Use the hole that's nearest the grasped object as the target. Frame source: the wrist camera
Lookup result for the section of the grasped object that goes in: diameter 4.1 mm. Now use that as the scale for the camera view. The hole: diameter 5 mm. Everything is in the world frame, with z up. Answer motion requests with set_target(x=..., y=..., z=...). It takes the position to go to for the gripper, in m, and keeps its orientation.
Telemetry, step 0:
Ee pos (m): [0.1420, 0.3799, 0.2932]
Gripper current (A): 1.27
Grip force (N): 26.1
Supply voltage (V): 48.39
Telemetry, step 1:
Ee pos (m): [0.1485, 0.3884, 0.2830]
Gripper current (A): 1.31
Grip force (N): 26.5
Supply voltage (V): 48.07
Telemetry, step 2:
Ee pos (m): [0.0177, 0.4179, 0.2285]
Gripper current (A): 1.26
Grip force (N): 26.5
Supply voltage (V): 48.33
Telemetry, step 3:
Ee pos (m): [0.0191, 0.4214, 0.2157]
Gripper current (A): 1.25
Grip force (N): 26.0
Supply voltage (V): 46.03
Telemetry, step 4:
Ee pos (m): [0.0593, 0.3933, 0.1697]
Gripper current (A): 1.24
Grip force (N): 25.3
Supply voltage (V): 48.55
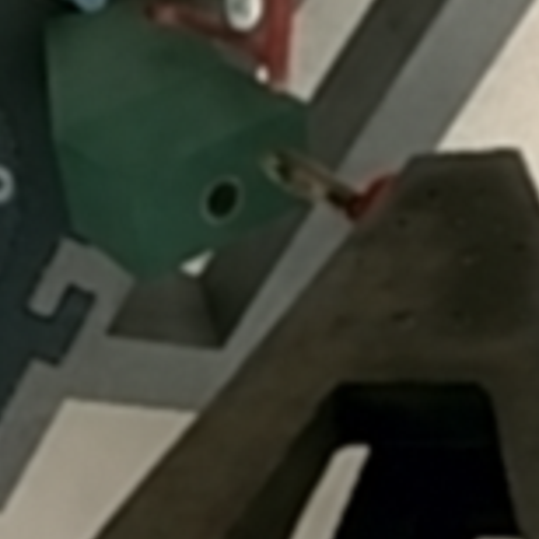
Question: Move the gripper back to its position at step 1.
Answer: set_target(x=0.1485, y=0.3884, z=0.2830)
